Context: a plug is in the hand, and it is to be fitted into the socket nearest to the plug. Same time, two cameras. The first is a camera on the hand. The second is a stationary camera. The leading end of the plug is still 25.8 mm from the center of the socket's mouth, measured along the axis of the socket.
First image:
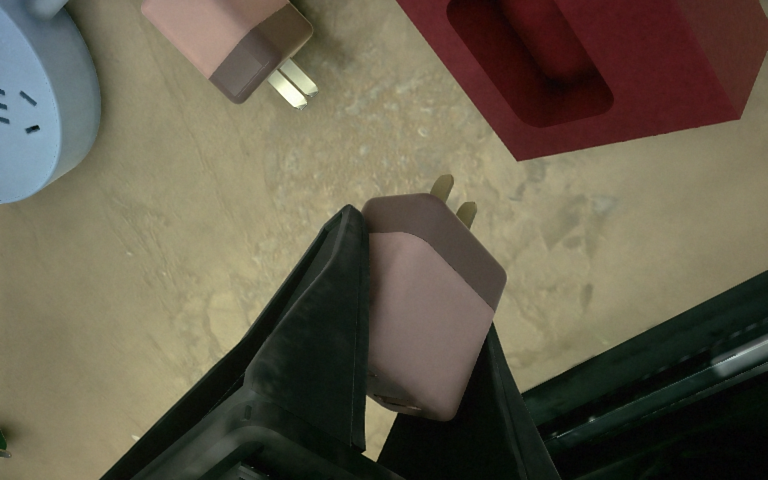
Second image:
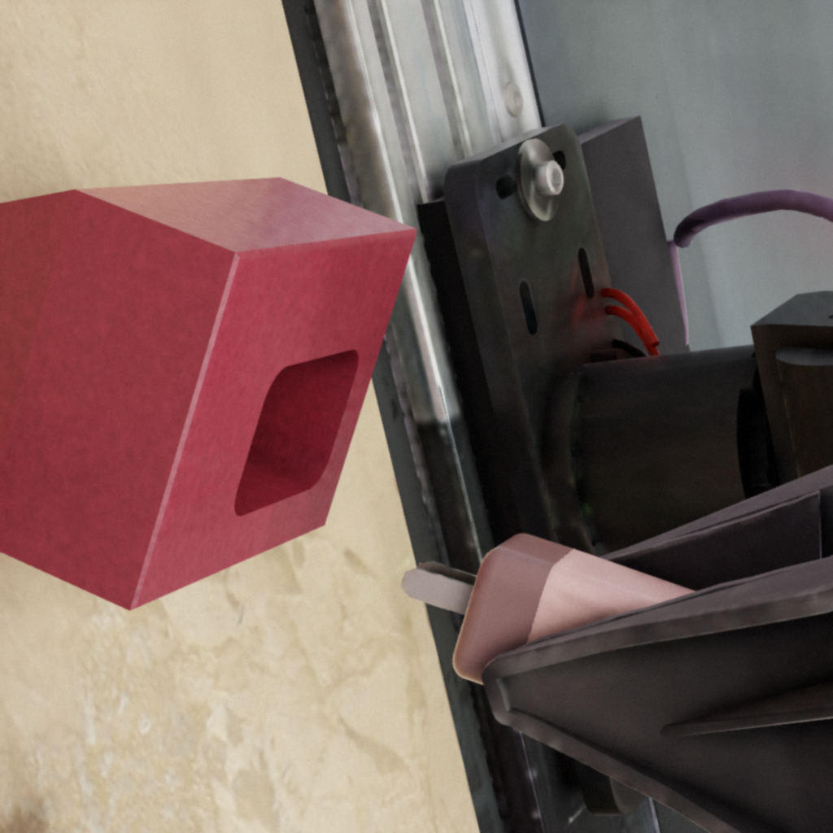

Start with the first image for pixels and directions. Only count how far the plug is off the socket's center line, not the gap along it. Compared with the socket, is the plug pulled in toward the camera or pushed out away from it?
Pushed out

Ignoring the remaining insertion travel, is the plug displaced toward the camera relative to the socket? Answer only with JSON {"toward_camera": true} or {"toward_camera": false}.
{"toward_camera": false}

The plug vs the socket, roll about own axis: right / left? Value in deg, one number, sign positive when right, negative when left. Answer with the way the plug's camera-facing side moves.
7

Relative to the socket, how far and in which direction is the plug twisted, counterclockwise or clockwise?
It's twisted 7° clockwise.

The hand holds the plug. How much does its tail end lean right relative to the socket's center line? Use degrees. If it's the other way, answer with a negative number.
8

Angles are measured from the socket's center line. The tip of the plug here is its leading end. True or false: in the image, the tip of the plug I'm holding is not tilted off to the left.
False

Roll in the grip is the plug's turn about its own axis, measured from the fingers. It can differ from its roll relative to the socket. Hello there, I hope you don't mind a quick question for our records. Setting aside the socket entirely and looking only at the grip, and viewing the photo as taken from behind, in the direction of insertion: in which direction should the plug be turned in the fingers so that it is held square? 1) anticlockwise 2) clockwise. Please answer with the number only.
1

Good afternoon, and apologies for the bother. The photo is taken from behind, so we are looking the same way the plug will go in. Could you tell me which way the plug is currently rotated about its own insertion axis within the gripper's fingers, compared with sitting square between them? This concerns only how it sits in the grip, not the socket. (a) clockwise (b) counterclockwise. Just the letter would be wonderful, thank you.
a

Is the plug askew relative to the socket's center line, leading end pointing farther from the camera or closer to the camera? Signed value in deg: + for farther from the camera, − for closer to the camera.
-1

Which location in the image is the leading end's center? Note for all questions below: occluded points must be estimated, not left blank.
[459, 189]

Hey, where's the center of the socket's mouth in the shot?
[528, 56]

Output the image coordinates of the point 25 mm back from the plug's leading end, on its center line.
[428, 262]

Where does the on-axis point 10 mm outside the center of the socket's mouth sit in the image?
[513, 81]

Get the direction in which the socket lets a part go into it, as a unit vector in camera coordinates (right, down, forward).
[0.49, -0.75, 0.44]

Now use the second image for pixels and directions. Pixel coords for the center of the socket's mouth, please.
[298, 430]

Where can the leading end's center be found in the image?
[409, 575]

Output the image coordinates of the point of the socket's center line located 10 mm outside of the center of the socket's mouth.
[342, 448]

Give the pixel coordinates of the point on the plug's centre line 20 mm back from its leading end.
[500, 604]

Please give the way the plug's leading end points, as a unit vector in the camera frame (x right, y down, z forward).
[-0.94, -0.30, 0.18]

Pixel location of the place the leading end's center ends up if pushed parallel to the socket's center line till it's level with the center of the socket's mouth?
[301, 528]

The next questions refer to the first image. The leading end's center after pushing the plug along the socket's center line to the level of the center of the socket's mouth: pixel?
[497, 128]
